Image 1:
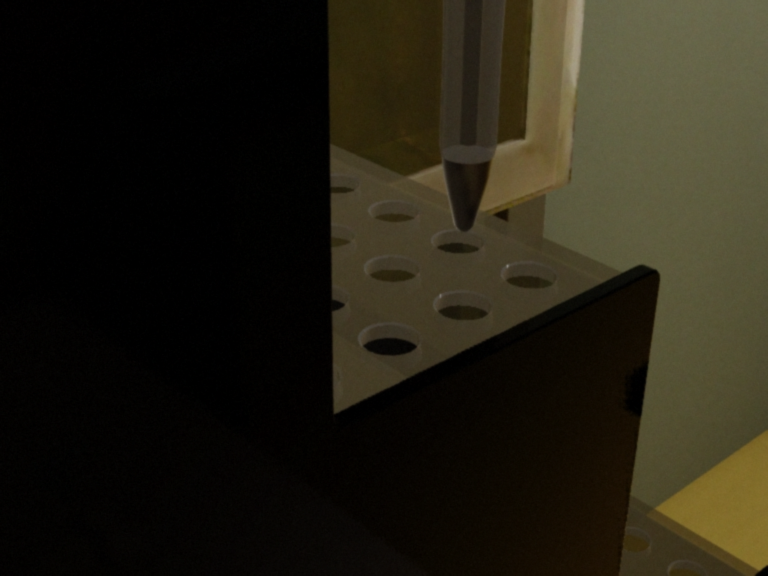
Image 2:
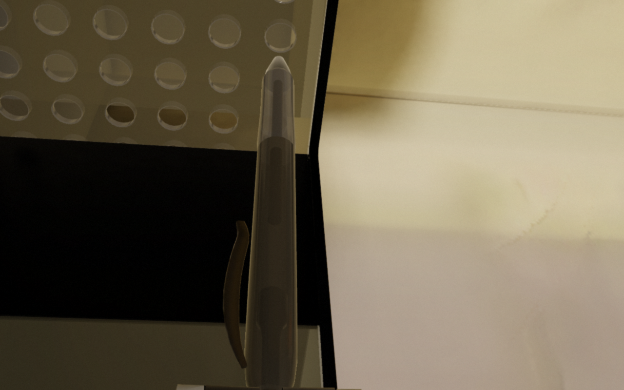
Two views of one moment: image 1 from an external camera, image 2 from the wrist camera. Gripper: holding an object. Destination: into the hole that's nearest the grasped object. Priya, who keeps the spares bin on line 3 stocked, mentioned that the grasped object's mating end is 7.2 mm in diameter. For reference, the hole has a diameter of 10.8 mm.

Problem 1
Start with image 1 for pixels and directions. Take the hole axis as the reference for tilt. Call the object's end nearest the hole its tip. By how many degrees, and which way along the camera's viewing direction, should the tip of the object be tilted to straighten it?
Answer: 1.5° away from the camera
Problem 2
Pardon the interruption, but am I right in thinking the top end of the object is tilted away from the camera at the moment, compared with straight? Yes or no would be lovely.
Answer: Yes
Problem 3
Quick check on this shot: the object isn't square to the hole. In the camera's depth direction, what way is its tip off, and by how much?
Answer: Toward the camera, 1.5°
